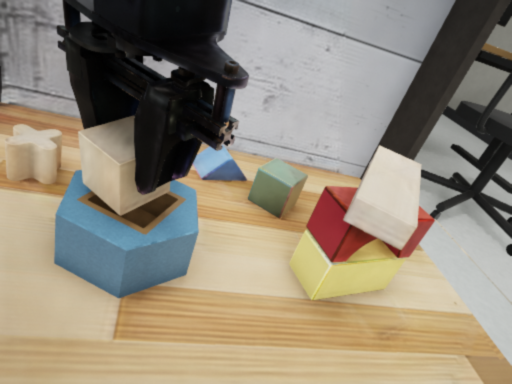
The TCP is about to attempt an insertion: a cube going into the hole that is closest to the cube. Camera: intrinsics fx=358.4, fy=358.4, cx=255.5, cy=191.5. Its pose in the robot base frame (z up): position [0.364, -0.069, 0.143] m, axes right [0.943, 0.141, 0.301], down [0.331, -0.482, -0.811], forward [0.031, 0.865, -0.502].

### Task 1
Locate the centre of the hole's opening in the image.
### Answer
(135, 199)

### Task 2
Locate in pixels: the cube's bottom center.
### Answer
(127, 187)

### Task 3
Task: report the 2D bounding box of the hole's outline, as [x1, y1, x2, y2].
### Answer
[86, 175, 178, 228]

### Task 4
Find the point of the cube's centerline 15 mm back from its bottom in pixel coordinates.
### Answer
(127, 163)

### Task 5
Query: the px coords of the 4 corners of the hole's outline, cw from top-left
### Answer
(86, 199), (128, 175), (178, 199), (143, 228)

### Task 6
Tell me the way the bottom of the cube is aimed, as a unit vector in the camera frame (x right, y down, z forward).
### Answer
[-0.22, 0.76, 0.62]

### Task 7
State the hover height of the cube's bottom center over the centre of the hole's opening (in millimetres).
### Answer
5

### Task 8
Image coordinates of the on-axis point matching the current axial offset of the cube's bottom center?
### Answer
(136, 192)

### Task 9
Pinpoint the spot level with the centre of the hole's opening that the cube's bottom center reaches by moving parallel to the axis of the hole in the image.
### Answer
(126, 195)

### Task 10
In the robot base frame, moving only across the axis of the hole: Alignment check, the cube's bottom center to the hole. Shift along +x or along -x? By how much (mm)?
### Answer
5 mm +x

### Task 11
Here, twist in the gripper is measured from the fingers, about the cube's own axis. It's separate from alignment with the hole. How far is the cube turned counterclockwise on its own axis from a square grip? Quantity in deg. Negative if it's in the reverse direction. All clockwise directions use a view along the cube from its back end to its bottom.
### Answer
-1

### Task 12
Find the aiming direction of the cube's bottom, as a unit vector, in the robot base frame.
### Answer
[0.06, 0.14, -0.99]

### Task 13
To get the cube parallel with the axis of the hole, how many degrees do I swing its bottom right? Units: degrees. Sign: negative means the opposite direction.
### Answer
-6

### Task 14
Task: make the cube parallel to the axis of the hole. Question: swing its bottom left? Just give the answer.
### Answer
yes

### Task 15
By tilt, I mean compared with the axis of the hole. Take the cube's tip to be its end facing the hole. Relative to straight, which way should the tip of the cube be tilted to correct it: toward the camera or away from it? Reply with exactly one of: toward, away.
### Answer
toward

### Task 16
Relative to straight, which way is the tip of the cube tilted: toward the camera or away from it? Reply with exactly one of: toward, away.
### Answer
away

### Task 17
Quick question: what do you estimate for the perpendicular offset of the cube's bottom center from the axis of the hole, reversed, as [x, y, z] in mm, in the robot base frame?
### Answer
[5.3, -1.0, 0.0]

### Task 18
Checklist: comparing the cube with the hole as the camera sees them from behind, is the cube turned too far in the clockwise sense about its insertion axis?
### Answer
Yes

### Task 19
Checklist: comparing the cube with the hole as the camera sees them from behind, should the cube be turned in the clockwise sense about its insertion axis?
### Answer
No

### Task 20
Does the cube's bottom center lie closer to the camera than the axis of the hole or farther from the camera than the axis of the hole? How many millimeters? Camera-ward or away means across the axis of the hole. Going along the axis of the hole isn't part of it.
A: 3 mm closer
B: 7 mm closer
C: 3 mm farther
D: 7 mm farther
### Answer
C

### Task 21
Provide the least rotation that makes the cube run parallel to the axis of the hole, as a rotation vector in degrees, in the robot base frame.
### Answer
[-8, 3, 0]

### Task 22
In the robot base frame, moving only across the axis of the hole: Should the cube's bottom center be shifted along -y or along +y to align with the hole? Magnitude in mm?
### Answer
1 mm -y
